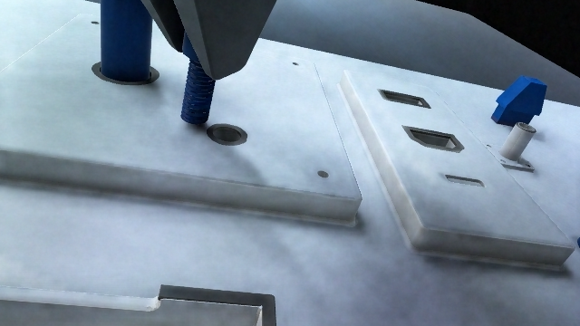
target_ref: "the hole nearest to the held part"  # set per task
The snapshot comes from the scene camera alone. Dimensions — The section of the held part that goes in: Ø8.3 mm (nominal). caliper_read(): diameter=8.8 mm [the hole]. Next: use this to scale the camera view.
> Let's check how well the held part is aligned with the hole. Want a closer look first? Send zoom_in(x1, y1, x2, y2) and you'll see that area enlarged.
zoom_in(80, 20, 240, 180)
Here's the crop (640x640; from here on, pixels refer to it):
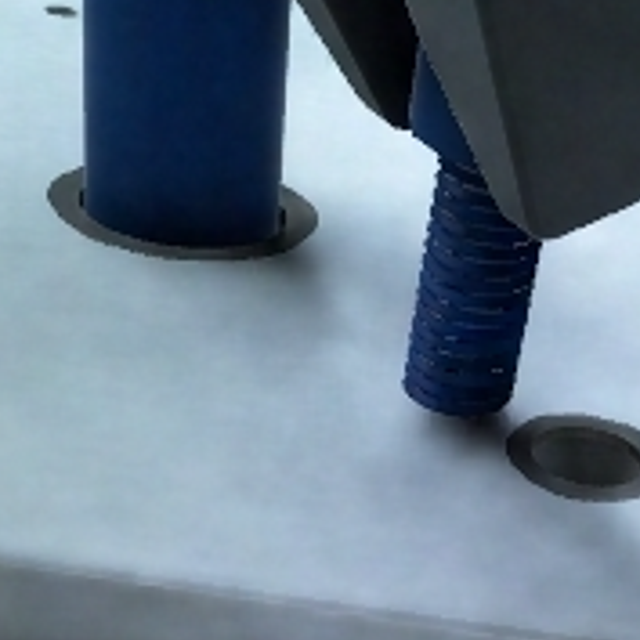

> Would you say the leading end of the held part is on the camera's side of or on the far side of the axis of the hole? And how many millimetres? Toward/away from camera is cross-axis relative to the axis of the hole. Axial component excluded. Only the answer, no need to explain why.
Far side, 3.2 mm

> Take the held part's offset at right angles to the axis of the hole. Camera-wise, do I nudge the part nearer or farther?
nearer

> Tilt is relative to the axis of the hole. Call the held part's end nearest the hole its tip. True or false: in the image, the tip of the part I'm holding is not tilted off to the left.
False

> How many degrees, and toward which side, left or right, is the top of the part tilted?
2.8 degrees, right

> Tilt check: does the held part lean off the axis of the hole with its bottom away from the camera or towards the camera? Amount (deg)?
Away, 3.2 degrees

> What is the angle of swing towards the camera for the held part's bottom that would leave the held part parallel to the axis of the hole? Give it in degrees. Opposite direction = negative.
3.2

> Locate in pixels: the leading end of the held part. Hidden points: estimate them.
(457, 388)

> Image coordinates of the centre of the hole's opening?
(588, 455)

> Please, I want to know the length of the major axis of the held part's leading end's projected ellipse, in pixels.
111 px

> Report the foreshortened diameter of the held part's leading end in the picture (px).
57 px

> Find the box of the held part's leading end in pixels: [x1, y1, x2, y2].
[402, 359, 511, 419]

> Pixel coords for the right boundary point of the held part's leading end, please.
(512, 400)

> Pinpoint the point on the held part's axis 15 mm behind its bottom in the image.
(489, 212)

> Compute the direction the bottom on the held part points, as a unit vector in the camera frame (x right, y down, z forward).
[-0.29, 0.77, 0.57]

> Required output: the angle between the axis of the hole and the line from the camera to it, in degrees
59.9 degrees

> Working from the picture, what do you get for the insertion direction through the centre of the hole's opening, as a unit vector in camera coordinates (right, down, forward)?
[-0.23, 0.81, 0.53]

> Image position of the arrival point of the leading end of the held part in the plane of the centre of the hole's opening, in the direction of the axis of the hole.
(454, 413)

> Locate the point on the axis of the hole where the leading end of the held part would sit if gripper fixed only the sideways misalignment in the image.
(593, 431)
